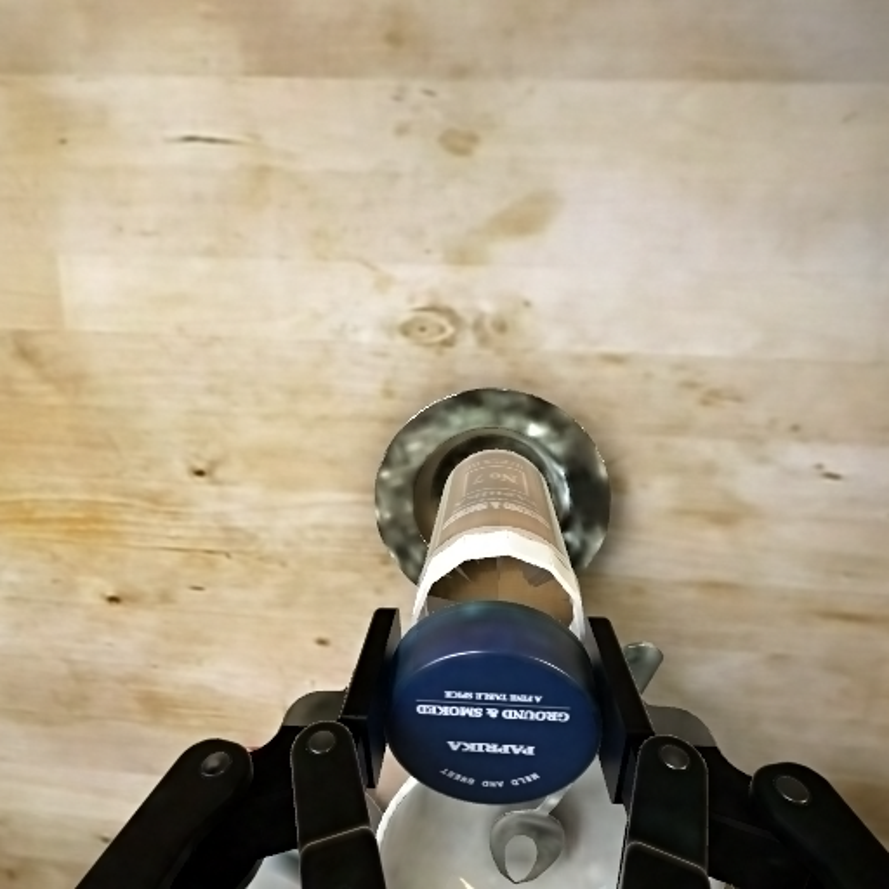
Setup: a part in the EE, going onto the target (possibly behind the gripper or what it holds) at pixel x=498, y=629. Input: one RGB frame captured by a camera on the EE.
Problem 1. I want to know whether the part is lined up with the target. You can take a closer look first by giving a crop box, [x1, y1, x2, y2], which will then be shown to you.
[330, 440, 700, 810]
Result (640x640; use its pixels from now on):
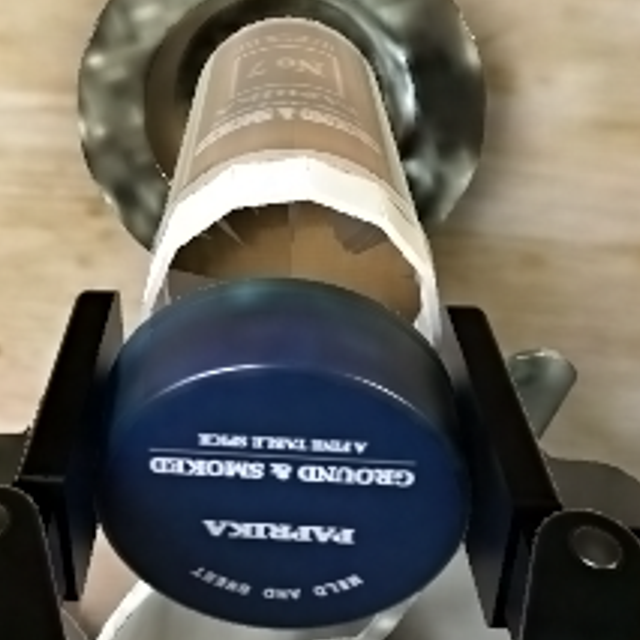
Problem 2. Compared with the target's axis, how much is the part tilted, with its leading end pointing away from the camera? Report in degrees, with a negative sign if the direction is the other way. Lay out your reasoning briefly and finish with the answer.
If it were straight, the part would be seen about 37° from end-on
It's seen about 47° from end-on
Its back end leans 47 - 37 = 10° further from the camera, so its leading end points nearer to the camera
Answer: -10
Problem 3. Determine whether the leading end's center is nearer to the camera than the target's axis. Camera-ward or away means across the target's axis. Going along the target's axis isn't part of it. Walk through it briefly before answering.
Leading end at (278, 415), target at (291, 328)
Gap along the axis ≈ 6.2 mm
Pushed straight on, it lands at (277, 389)
Its miss has a component of 61.5 px further from the camera
Scale that way ≈ 5.76 px/mm
Offset = 61.5 / 5.76 = 10.7 mm
Answer: no
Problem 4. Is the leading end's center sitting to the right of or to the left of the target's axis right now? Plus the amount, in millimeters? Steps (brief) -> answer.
Leading end at (278, 415), target at (291, 328)
Gap along the axis ≈ 6.2 mm
Pushed straight on, it lands at (277, 389)
Its miss has a component of 14.9 px to the left
Scale that way ≈ 6.56 px/mm
Offset = 14.9 / 6.56 = 2.3 mm
Answer: 2.3 mm left
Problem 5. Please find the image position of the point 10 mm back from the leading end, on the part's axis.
(278, 472)
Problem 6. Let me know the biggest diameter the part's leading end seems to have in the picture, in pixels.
351
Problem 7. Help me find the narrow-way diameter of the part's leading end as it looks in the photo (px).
259
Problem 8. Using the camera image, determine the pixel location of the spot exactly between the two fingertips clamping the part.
(278, 331)
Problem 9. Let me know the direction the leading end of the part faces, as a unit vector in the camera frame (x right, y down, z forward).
[0.07, -0.40, 0.91]
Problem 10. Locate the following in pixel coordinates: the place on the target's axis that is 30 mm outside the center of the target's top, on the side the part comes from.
(296, 466)
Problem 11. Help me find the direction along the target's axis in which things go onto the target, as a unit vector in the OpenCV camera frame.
[0.07, -0.24, 0.97]
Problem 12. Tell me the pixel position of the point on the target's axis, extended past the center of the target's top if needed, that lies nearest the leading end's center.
(292, 352)
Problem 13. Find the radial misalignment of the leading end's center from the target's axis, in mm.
10.9
